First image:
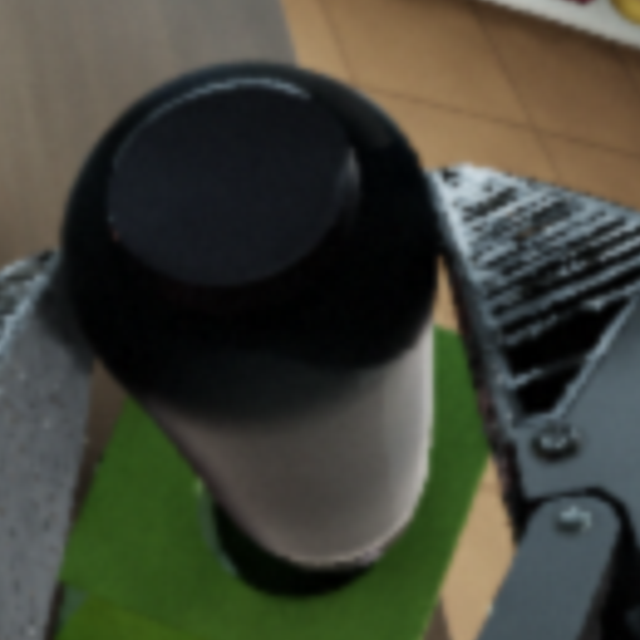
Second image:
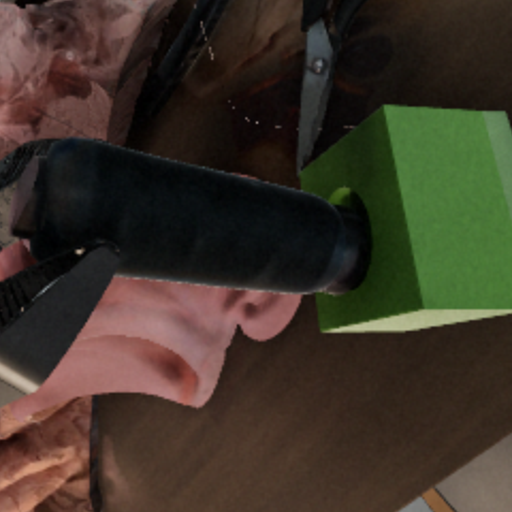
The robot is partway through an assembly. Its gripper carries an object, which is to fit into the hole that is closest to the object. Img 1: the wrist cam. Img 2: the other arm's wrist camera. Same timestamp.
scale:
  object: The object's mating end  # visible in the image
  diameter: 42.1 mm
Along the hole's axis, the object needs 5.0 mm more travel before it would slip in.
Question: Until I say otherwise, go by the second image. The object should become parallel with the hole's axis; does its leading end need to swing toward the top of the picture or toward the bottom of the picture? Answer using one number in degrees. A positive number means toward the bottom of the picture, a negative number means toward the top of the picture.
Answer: -7.6

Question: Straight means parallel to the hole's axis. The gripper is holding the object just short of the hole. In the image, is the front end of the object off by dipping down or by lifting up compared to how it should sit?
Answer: down

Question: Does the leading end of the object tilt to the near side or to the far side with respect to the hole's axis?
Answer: far side

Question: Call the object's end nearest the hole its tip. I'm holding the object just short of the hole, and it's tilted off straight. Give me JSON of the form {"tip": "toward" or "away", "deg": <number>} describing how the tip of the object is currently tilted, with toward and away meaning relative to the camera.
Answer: {"tip": "away", "deg": 6.4}

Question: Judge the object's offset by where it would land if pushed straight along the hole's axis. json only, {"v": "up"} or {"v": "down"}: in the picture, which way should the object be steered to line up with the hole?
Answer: {"v": "up"}

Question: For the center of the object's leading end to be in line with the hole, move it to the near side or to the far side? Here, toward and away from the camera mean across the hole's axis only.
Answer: far side
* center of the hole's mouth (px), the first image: (298, 494)
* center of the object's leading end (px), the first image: (329, 484)
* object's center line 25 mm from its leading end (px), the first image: (317, 448)
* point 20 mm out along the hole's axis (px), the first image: (291, 484)
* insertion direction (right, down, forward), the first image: [0.14, 0.28, 0.95]
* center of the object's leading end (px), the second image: (340, 249)
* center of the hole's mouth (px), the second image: (344, 238)
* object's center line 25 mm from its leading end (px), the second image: (286, 240)
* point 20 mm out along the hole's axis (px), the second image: (300, 237)
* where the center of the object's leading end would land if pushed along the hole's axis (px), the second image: (351, 249)
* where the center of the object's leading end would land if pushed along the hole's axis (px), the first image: (330, 486)
